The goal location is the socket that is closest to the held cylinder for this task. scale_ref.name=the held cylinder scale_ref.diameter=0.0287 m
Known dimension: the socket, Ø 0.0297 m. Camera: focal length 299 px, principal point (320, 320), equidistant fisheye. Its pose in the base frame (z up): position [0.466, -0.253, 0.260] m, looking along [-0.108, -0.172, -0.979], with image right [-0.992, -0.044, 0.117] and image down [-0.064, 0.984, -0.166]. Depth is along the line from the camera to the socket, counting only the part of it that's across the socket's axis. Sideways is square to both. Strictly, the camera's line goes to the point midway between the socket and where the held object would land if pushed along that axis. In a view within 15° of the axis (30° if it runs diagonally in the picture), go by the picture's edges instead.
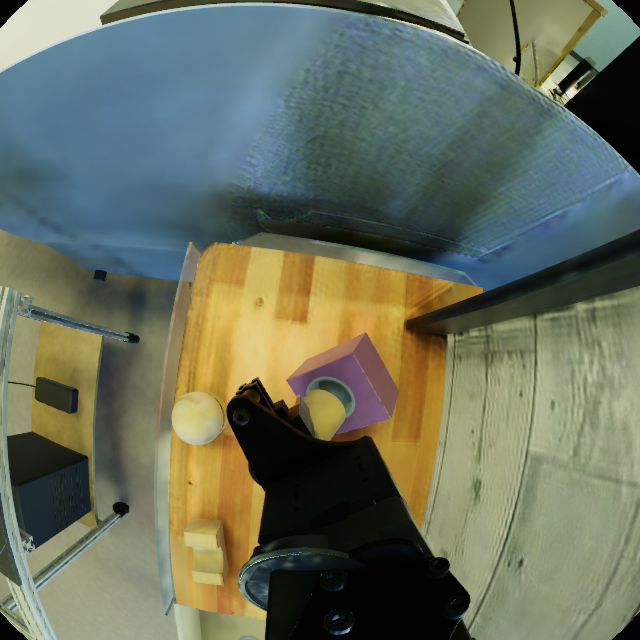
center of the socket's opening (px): (330, 399)
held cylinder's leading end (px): (325, 407)
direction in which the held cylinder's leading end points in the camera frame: [0.49, -0.38, 0.78]
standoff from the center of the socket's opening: 7.1 mm
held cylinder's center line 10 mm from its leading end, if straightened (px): (319, 416)
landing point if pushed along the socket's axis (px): (329, 402)

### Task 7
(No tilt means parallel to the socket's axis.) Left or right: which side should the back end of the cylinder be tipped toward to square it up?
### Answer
Right

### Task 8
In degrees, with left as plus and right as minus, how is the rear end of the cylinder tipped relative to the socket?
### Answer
+5°

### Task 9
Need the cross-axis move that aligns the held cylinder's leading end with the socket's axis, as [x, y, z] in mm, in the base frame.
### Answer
[-0.3, -1.9, 1.4]

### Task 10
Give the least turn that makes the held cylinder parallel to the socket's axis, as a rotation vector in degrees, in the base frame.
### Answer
[6, -8, 1]

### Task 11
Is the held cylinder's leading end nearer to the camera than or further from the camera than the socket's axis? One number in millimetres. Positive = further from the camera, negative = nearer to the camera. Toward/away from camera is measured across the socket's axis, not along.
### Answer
2.3

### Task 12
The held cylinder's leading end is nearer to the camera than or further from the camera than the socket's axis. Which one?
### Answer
further

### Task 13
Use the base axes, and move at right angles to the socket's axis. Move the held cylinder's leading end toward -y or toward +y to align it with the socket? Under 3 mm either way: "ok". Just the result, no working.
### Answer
ok

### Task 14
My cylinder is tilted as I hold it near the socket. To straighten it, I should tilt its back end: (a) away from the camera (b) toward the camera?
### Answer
b

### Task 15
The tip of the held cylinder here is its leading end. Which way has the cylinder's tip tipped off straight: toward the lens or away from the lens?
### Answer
Toward the lens, by 8°.
